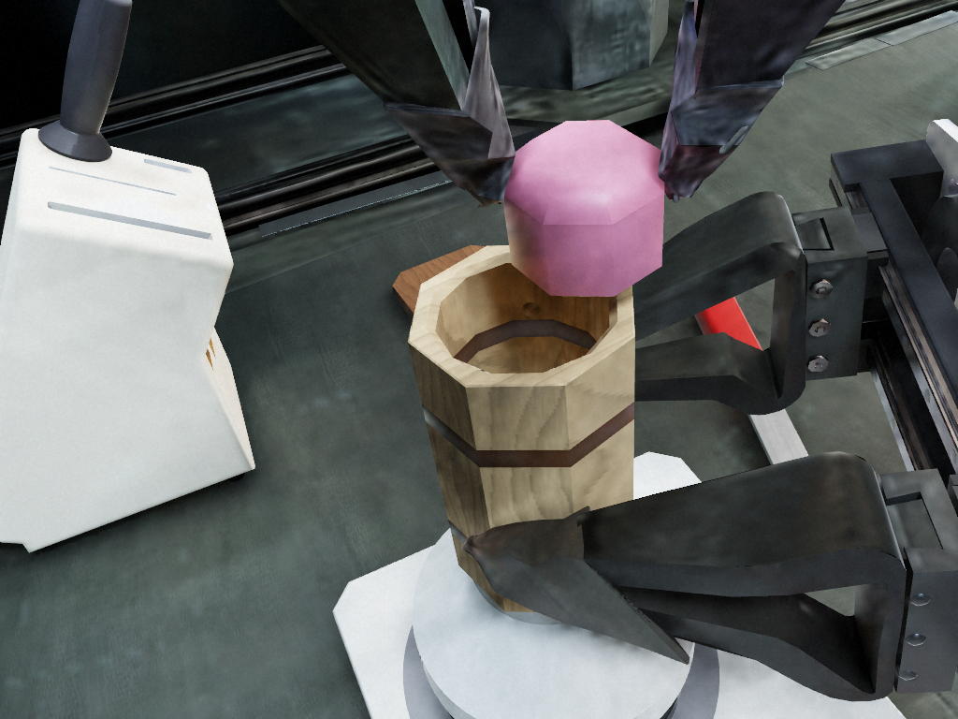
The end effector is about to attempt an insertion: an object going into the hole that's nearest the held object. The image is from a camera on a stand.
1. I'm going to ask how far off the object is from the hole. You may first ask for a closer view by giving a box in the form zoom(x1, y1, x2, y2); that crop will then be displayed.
zoom(370, 0, 880, 510)
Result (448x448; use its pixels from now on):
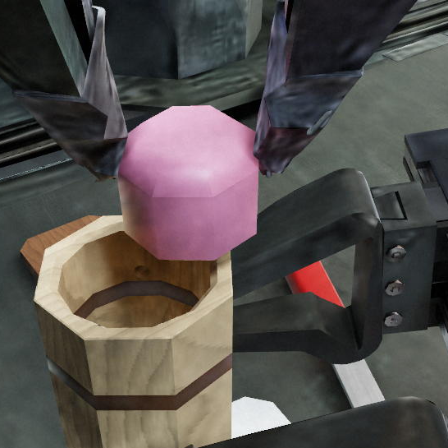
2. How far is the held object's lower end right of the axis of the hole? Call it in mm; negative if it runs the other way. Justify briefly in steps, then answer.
Lower end at [192, 230], hole at [133, 271]
Gap along the axis ≈ 6.3 mm
Pushed straight in, it lands at [193, 254]
Its miss has a component of 61.0 px right
Scale that way ≈ 4.58 px/mm
Offset = 61.0 / 4.58 = 13.3 mm
Final answer: 13.3
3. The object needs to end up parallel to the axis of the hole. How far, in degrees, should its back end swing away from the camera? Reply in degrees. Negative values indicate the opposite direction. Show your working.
If it were straight, the object would be seen about 54° from end-on
It's seen about 48° from end-on
Its back end leans 54 - 48 = 6° toward the camera, so its lower end points away from the camera
Final answer: 6
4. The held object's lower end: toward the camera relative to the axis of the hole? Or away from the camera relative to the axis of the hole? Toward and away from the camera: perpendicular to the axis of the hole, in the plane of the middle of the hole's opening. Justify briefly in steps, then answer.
Lower end at [192, 230], hole at [133, 271]
Gap along the axis ≈ 6.3 mm
Pushed straight in, it lands at [193, 254]
Its miss has a component of 13.1 px away from the camera
Scale that way ≈ 2.85 px/mm
Offset = 13.1 / 2.85 = 4.6 mm
Final answer: Away
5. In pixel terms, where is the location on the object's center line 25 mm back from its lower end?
[187, 132]
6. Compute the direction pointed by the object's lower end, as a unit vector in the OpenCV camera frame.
[0.13, 0.66, 0.74]
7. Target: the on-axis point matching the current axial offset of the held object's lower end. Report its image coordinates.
[130, 248]
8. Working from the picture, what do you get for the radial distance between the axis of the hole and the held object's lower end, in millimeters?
14.1 mm
